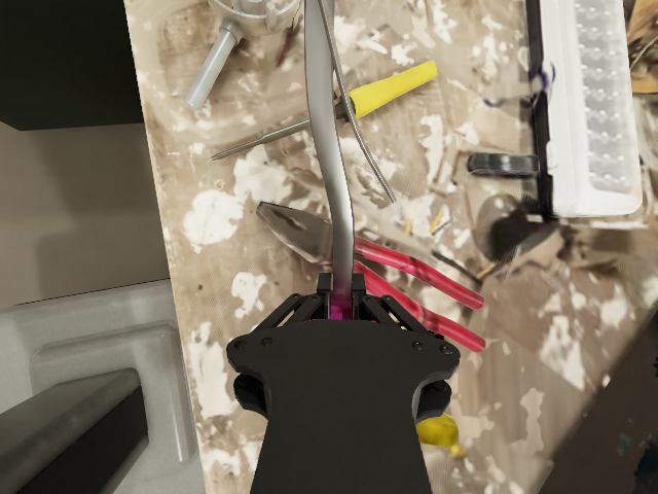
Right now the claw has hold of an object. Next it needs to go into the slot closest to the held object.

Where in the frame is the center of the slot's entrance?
(341,310)
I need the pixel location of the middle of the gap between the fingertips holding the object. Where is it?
(340,283)
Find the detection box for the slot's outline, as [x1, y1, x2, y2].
[330, 308, 353, 313]
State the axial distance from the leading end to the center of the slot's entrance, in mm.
5.5
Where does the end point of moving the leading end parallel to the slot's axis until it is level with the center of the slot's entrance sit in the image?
(341,307)
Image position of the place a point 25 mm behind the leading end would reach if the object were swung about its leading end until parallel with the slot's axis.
(342,262)
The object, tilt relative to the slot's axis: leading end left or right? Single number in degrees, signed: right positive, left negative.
3
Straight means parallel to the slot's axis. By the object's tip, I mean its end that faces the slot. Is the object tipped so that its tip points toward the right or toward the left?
Its tip points toward the right.
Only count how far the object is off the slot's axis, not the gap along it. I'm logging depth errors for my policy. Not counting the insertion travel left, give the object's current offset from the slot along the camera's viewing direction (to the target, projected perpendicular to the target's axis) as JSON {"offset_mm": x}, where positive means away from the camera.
{"offset_mm": 3.9}
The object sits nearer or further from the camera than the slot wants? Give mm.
Further, 3.9 mm.
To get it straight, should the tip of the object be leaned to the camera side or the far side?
Lean it 7° to the camera side.
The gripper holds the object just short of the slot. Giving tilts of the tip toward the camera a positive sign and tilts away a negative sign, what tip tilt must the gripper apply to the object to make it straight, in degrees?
+7°
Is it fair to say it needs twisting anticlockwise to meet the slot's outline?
Yes
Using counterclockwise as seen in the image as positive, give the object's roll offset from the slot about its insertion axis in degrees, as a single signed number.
-14
